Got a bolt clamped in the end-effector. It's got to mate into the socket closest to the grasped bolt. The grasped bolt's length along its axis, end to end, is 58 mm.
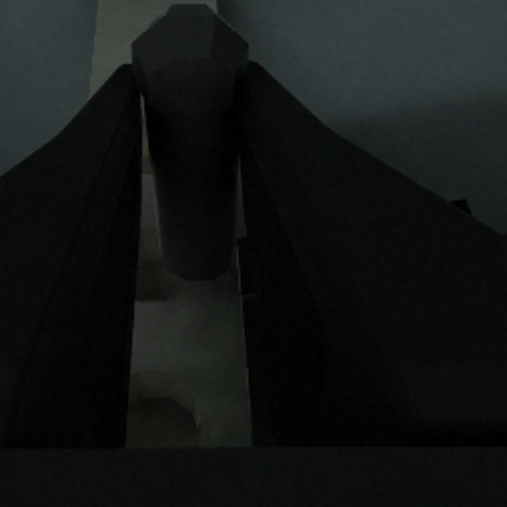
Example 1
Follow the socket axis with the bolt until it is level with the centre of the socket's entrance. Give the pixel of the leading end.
(198, 261)
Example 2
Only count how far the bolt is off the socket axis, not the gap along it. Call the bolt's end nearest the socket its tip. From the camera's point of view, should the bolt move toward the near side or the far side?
Toward the far side.
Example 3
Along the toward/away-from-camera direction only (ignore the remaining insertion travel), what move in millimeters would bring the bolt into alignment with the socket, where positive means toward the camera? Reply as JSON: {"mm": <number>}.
{"mm": -1.2}
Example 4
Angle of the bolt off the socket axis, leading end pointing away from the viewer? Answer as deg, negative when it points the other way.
-9
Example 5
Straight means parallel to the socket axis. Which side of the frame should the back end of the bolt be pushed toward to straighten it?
Left
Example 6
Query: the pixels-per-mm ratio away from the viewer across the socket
4.4
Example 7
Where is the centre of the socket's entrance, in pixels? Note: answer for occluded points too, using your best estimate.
(152, 261)
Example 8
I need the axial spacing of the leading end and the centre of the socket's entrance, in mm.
5.9 mm
